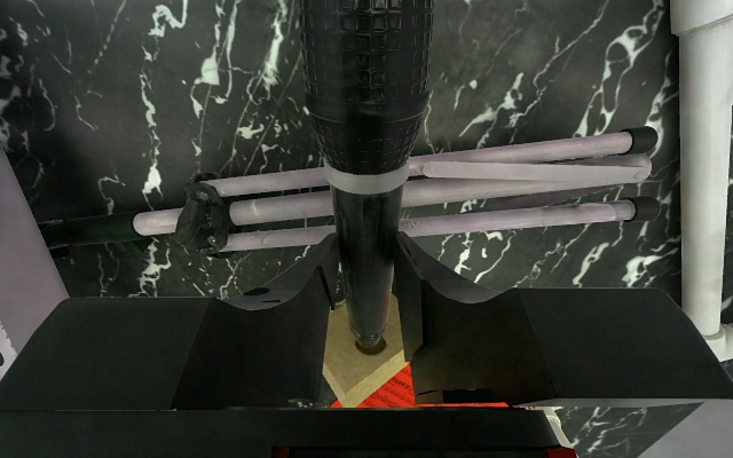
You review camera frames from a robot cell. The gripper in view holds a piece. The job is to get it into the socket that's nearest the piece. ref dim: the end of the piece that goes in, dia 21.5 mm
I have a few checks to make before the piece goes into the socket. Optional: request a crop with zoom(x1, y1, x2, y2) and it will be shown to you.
zoom(320, 250, 440, 370)
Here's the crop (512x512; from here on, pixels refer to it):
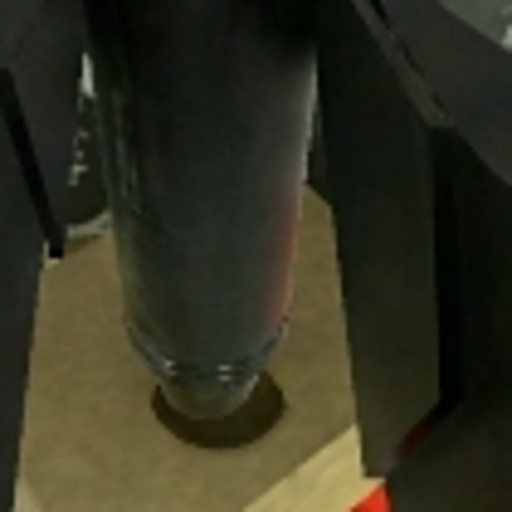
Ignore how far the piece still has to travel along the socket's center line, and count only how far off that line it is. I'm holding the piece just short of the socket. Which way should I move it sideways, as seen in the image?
Right.
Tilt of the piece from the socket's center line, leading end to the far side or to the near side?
far side
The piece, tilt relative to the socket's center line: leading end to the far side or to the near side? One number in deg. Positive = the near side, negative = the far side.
-5
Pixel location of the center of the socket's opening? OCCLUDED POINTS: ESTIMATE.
[218, 382]
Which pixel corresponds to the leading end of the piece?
[206, 377]
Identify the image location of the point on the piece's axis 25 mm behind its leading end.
[205, 307]
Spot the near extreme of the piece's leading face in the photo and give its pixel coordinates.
[206, 423]
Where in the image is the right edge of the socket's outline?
[289, 382]
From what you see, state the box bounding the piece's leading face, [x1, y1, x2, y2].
[159, 333, 253, 423]
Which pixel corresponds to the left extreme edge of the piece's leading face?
[159, 377]
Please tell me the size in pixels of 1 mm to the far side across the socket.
4.8
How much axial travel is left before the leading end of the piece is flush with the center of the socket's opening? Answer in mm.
2 mm
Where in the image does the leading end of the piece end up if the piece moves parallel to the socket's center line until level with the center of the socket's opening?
[206, 382]
